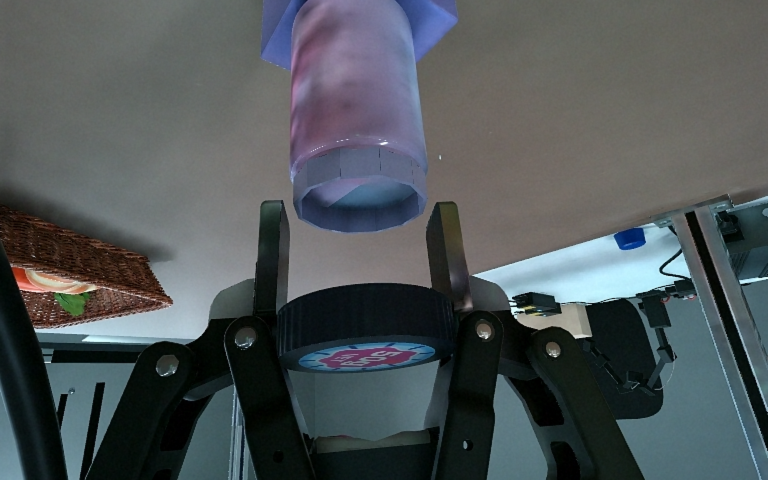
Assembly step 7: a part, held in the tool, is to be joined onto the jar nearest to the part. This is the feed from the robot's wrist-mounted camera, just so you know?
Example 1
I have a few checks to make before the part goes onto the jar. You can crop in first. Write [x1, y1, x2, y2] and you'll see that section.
[290, 110, 640, 460]
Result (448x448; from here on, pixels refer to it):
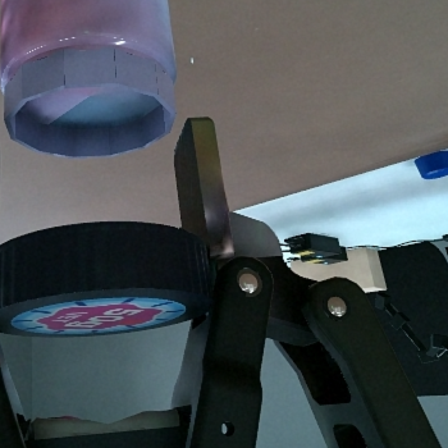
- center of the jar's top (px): (90, 126)
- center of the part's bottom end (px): (96, 259)
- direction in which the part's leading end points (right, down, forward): [-0.08, -0.89, 0.45]
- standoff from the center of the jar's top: 36.3 mm
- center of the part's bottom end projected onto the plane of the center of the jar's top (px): (89, 122)
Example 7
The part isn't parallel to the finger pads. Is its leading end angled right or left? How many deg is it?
1° left
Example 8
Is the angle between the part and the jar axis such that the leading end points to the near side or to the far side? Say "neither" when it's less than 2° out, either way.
far side
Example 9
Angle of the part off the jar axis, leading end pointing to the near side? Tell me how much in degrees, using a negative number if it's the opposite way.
-5
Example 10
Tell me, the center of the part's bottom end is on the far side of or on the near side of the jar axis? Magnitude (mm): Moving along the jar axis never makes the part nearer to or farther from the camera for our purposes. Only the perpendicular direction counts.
2.9 mm to the near side
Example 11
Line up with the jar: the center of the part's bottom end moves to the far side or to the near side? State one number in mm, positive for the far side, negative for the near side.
2.9
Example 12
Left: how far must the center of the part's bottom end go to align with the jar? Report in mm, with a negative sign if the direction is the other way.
-0.3
